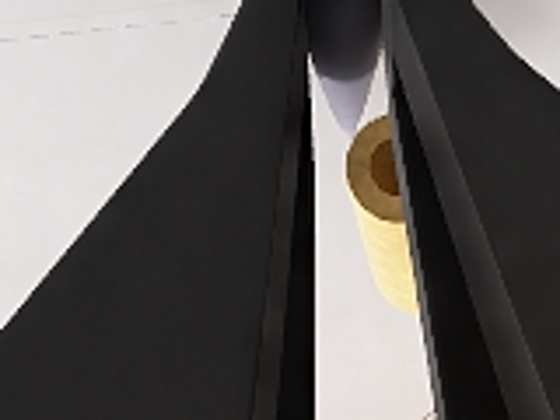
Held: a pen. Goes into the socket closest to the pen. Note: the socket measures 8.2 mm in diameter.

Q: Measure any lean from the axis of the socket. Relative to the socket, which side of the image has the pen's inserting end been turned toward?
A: Left

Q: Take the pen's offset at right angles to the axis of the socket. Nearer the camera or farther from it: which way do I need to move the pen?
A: Farther from it.

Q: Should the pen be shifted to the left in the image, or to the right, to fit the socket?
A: It should be shifted to the right.

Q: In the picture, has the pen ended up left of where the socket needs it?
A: Yes
